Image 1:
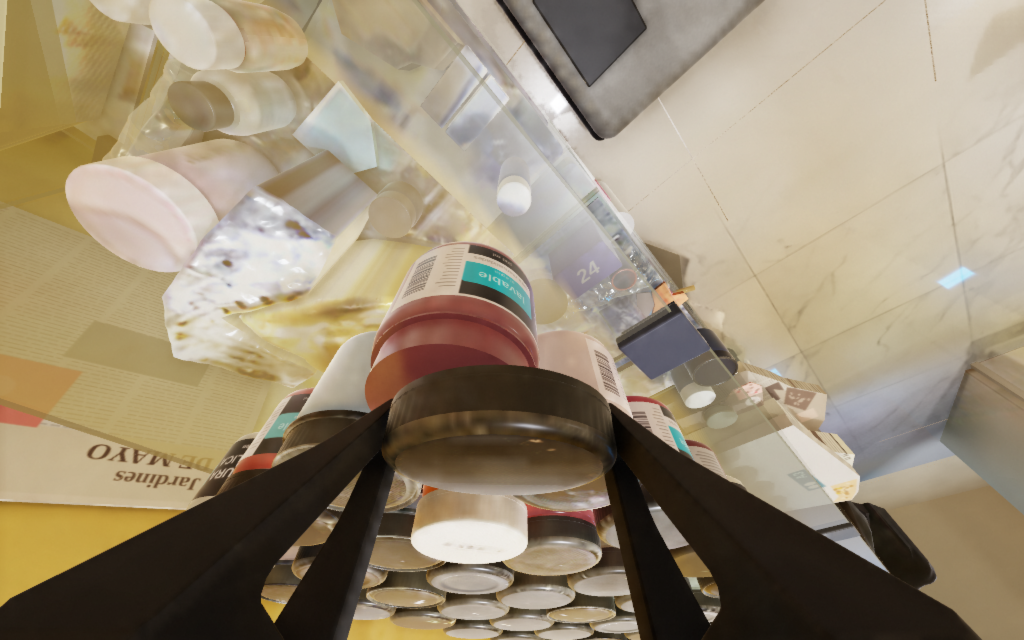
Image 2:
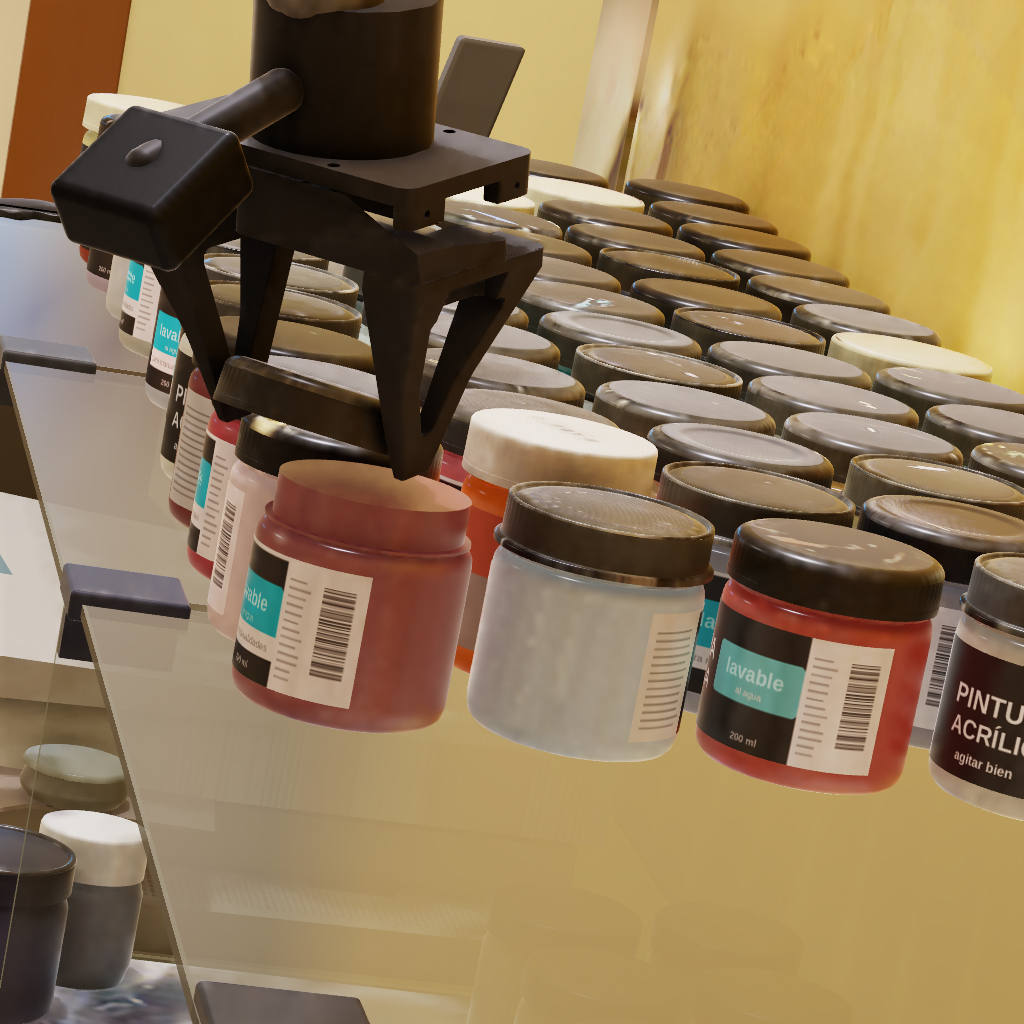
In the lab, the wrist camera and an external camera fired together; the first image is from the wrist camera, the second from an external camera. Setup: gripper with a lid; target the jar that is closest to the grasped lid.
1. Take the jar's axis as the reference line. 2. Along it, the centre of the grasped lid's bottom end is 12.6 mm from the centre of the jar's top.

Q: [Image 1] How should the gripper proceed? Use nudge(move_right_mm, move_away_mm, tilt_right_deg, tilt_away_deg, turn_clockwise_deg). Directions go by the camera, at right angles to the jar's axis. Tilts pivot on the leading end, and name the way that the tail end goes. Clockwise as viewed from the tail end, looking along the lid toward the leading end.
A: nudge(-18.3, 10.5, -1, -12, 0)
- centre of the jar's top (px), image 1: (449, 404)
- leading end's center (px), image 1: (501, 421)
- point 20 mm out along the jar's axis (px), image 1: (440, 455)
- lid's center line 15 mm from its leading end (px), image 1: (499, 470)
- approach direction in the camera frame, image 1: [0.00, -0.61, 0.79]
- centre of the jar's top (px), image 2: (375, 485)
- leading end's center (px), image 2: (318, 431)
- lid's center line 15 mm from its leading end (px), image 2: (332, 385)
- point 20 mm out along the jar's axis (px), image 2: (387, 423)
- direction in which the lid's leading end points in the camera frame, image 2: [-0.30, 0.95, 0.03]
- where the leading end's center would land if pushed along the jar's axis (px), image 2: (311, 470)
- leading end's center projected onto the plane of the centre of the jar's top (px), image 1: (502, 391)

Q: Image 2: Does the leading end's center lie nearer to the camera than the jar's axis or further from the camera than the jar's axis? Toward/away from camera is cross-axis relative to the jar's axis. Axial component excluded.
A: further

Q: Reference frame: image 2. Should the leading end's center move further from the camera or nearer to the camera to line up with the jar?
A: nearer
